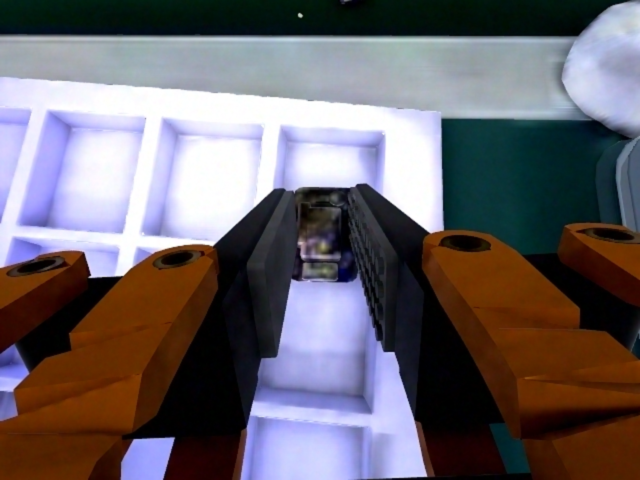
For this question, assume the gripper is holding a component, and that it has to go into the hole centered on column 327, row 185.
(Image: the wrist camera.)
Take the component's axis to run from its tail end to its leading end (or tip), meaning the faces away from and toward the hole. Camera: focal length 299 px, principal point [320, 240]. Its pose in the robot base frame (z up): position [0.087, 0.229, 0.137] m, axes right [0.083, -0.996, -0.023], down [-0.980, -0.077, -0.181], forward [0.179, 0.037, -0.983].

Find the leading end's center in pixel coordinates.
[324, 232]
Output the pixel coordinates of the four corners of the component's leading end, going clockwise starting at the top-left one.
[294, 188], [357, 189], [357, 283], [287, 281]
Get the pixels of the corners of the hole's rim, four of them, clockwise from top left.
[280, 123], [386, 130], [380, 254], [265, 245]
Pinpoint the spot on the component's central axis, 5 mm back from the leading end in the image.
[324, 228]
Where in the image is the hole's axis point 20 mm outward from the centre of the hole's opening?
[328, 166]
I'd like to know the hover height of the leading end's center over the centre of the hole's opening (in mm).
5 mm
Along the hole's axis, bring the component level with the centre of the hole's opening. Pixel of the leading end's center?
[324, 235]
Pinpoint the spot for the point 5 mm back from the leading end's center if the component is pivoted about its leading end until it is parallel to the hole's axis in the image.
[324, 230]
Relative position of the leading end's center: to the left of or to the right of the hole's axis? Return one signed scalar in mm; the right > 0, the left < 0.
-2
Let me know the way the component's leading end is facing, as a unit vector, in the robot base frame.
[-0.15, -0.02, -0.99]
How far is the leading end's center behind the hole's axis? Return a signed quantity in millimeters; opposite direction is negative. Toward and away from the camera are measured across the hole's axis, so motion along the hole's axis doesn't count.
-22
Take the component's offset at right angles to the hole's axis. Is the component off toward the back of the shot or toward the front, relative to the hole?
Toward the front
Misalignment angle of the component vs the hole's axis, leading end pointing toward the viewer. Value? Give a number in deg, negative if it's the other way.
9
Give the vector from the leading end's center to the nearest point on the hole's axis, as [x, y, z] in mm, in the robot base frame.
[21.8, 0.2, 0.0]
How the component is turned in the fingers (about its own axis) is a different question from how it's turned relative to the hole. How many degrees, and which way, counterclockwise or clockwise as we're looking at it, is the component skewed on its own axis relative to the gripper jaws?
5 degrees clockwise
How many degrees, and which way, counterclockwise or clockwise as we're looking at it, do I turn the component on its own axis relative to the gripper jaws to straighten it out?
5 degrees counterclockwise
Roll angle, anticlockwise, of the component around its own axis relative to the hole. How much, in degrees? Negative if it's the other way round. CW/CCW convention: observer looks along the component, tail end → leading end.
3
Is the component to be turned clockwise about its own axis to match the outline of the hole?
Yes
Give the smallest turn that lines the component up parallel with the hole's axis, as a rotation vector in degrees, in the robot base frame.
[1, -9, 0]
